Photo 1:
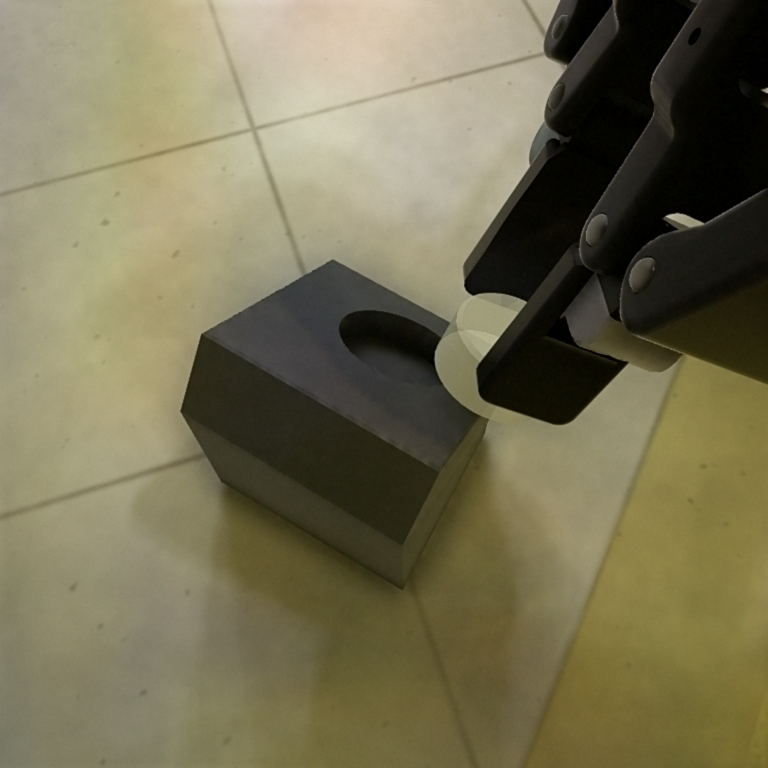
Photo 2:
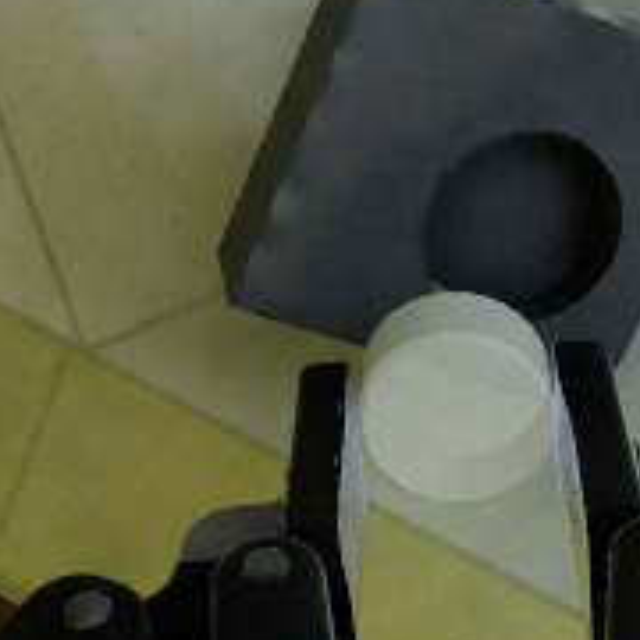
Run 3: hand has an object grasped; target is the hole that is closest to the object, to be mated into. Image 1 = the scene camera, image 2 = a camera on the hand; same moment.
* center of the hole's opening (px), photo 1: [400, 345]
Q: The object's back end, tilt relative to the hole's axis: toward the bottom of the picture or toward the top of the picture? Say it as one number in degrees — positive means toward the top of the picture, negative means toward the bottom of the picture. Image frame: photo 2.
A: -1
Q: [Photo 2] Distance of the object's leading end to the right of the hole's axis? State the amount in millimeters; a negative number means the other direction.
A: -10.6
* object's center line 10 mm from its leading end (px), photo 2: [455, 412]
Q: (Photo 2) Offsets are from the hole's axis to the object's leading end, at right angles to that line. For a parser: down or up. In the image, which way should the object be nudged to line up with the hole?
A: up
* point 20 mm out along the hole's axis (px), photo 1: [431, 272]
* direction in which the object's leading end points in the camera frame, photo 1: [-0.33, 0.64, 0.69]
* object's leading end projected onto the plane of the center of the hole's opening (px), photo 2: [444, 357]
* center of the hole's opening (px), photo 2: [521, 230]
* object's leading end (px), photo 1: [490, 374]
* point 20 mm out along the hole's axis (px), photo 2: [566, 287]
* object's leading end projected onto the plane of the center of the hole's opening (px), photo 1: [480, 395]
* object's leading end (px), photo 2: [454, 376]
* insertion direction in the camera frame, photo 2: [-0.14, -0.37, 0.92]
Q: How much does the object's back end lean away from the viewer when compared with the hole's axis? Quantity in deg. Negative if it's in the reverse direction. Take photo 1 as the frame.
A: -13
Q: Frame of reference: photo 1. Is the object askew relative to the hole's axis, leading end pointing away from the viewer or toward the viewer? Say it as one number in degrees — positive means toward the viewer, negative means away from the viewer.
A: -13
